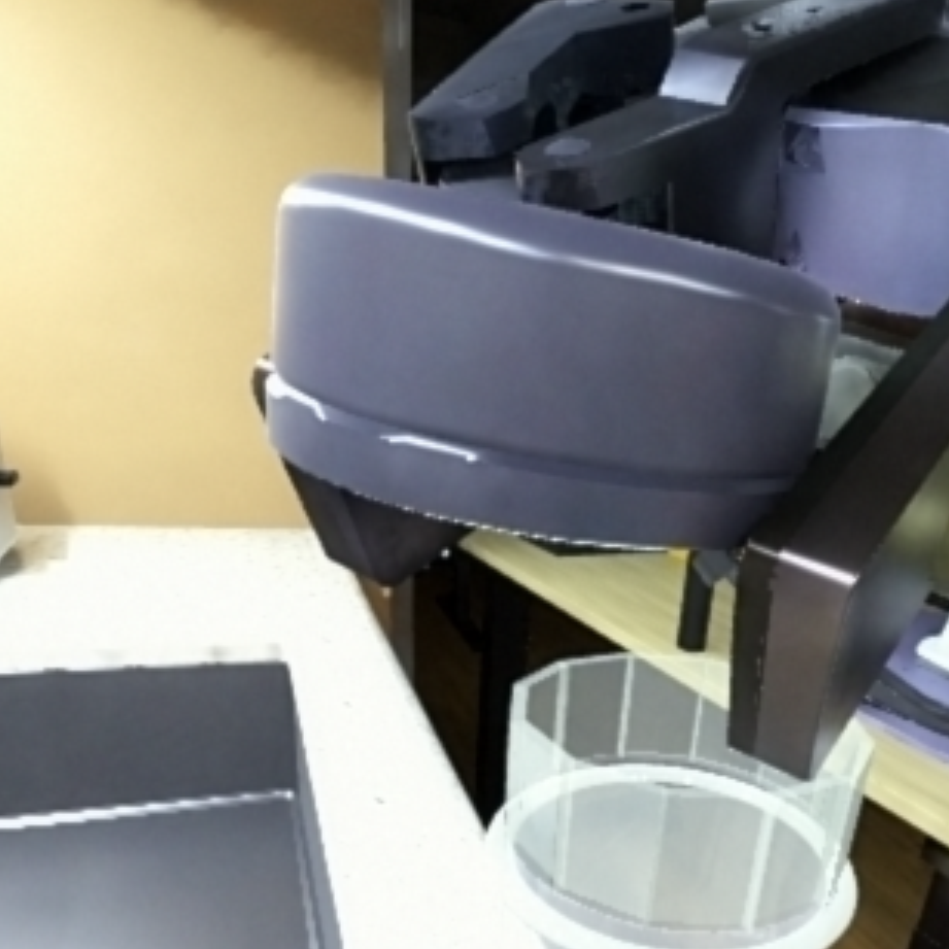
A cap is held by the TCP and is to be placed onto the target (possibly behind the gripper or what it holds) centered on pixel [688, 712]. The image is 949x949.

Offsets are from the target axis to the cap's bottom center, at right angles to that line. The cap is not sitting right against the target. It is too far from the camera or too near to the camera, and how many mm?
Too near to the camera, by 7.5 mm.
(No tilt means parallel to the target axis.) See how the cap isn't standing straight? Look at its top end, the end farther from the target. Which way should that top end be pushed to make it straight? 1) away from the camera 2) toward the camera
1
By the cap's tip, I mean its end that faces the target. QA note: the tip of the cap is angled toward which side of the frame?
Left
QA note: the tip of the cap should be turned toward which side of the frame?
Right
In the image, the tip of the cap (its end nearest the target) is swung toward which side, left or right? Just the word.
left
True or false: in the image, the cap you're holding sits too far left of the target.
True
